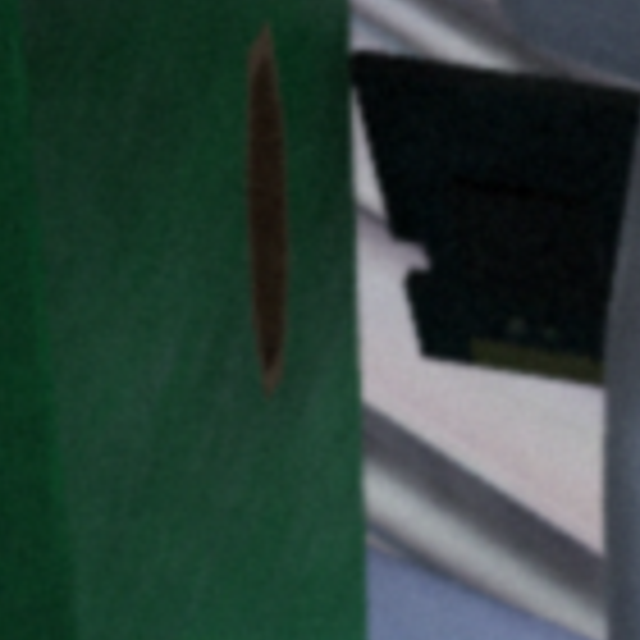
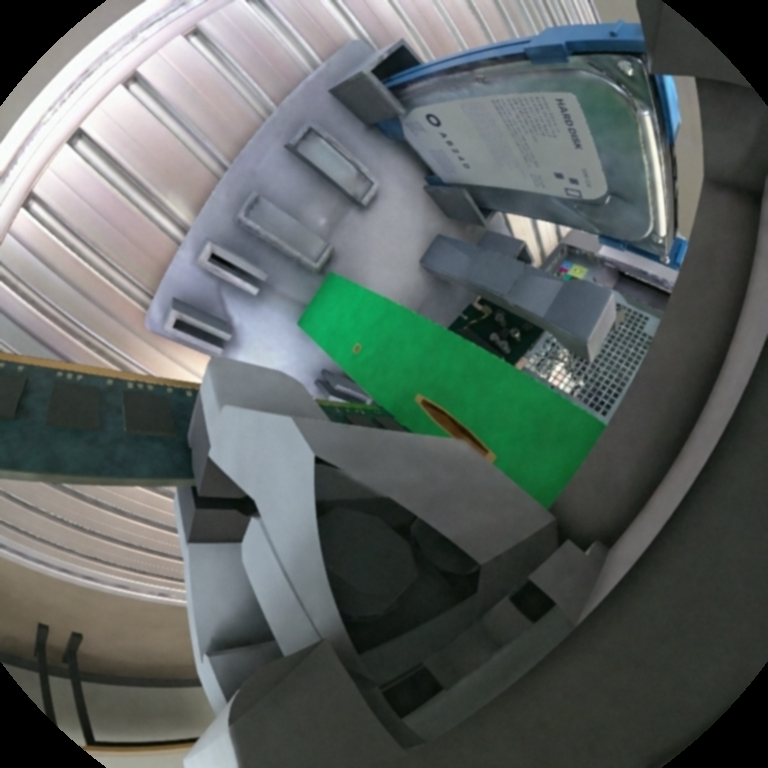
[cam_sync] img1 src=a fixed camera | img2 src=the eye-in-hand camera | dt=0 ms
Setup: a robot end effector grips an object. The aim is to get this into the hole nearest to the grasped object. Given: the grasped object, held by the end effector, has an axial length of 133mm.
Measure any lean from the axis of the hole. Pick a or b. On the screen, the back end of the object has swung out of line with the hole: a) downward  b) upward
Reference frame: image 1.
b

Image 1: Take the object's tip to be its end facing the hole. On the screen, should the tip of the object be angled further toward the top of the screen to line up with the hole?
Yes

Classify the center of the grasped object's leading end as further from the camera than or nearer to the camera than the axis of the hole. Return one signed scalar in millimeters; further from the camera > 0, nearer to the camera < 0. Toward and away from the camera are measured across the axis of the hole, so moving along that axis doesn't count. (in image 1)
+14

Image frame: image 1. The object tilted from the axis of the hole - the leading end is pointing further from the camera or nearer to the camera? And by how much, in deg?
4 deg further

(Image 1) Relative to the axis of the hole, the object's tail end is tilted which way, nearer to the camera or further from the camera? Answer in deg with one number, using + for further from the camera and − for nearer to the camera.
-4

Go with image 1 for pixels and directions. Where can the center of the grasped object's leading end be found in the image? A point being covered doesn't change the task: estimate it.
[387, 207]

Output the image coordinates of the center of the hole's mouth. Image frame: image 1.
[267, 217]

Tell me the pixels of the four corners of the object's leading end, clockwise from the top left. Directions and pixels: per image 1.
[353, 51], [427, 336], [420, 354], [346, 70]

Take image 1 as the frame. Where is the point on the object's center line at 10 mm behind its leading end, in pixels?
[536, 232]

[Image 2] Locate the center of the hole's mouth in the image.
[451, 425]

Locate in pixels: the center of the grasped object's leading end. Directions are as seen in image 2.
[409, 431]

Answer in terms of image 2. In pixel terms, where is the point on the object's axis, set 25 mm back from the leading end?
[360, 430]

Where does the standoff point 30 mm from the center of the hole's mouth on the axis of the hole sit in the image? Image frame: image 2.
[396, 400]

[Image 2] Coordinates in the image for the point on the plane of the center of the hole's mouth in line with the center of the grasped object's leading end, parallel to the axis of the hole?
[414, 433]

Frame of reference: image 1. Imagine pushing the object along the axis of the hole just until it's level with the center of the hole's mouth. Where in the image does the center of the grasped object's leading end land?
[345, 190]
